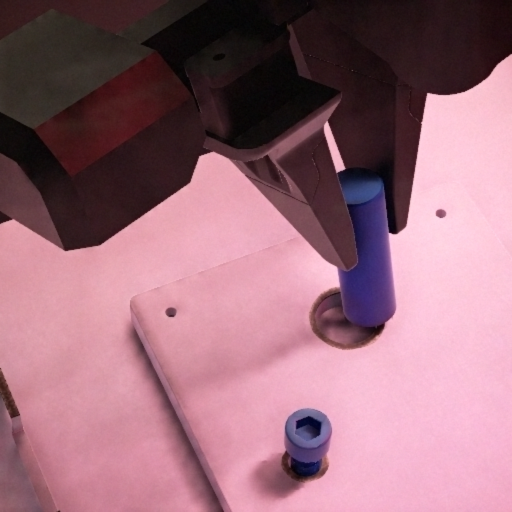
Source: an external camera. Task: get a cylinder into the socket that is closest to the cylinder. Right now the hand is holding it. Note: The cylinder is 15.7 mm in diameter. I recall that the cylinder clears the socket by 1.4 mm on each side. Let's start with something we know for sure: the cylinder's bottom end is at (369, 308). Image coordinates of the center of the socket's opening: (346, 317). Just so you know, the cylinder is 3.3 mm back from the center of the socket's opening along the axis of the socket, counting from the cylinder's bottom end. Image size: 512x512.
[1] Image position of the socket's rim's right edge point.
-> (378, 321)
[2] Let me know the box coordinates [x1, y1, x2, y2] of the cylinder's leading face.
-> [343, 289, 396, 328]
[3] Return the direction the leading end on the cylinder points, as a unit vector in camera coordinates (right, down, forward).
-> [0.14, 0.70, 0.70]
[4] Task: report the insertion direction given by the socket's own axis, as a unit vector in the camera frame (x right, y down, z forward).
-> [-0.01, 0.58, 0.81]
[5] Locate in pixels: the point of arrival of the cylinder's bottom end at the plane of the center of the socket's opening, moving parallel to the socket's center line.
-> (369, 314)
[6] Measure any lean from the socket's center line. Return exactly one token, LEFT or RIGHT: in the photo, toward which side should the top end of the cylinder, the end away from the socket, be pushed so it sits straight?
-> RIGHT
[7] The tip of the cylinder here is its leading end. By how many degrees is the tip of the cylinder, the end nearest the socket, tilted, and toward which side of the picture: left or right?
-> 10° to the right
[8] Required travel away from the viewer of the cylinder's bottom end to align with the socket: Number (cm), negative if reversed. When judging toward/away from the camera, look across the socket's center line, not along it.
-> -0.2
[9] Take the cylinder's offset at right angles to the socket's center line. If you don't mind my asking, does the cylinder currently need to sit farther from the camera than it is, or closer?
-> closer
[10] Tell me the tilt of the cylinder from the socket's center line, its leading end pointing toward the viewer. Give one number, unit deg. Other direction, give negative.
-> 8
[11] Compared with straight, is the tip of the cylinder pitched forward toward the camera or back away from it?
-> The tip is pitched forward toward the camera.
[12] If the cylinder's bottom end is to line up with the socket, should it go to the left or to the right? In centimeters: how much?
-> Left, 0.6 cm
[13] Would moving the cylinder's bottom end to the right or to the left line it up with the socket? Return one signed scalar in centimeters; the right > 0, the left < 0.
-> -0.6
